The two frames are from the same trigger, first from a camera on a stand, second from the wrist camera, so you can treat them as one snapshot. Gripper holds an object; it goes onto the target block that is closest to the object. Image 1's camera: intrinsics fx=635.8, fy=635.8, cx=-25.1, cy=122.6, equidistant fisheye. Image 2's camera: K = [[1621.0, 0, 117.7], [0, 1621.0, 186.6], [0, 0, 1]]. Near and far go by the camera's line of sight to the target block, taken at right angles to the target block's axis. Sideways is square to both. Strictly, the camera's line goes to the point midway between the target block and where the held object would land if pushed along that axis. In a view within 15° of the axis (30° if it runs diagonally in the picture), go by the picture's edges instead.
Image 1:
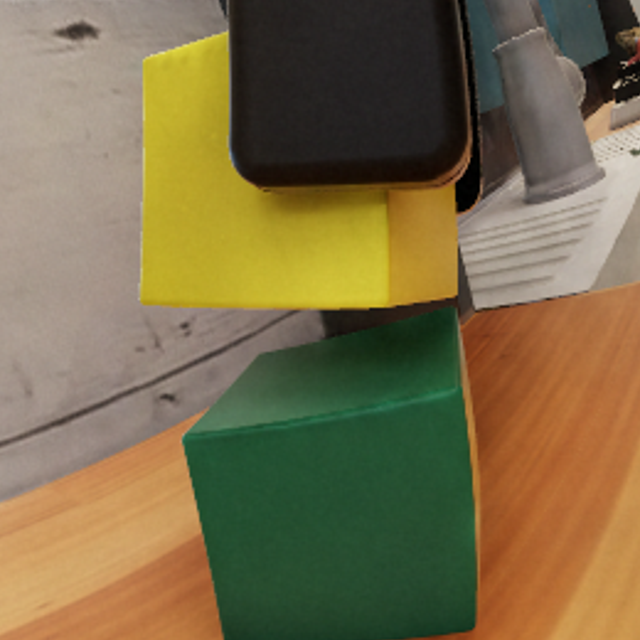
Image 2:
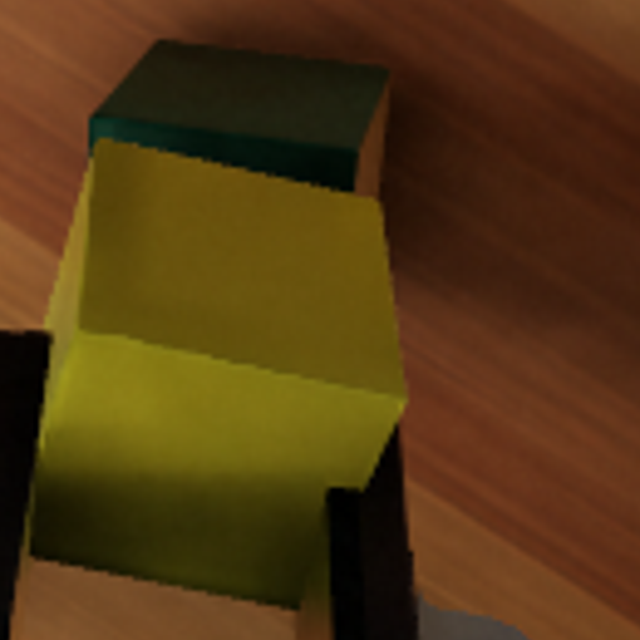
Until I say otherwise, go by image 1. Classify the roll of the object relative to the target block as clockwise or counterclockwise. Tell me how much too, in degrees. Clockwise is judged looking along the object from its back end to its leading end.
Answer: 13 degrees clockwise
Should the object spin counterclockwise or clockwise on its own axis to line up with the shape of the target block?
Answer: counterclockwise
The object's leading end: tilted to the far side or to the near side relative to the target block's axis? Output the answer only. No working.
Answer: near side
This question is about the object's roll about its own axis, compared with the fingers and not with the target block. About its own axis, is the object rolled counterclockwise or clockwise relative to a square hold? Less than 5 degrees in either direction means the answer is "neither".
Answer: clockwise
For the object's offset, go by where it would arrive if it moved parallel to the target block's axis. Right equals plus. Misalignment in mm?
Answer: -1.4 mm
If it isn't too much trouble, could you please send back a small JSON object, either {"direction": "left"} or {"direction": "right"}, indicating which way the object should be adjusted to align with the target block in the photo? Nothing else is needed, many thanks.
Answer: {"direction": "right"}
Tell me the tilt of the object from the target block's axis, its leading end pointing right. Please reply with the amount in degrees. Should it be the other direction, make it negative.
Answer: -15
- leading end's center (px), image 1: (311, 304)
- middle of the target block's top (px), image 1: (337, 367)
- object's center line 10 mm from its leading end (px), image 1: (311, 218)
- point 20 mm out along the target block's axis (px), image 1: (296, 201)
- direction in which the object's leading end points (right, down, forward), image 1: [-0.06, 0.97, -0.25]
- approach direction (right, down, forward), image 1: [0.25, 0.94, -0.22]
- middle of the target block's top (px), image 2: (212, 258)
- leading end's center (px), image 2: (201, 276)
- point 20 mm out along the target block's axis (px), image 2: (167, 341)
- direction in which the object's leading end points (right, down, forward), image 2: [0.05, -0.58, 0.81]
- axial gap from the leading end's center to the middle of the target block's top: 0.0079 m
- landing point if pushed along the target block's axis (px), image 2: (218, 246)
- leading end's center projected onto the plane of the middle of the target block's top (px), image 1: (325, 368)
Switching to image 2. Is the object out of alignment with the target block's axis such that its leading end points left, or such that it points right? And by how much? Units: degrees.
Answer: 17 degrees left
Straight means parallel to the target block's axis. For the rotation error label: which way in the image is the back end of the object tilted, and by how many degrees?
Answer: Right, 17°
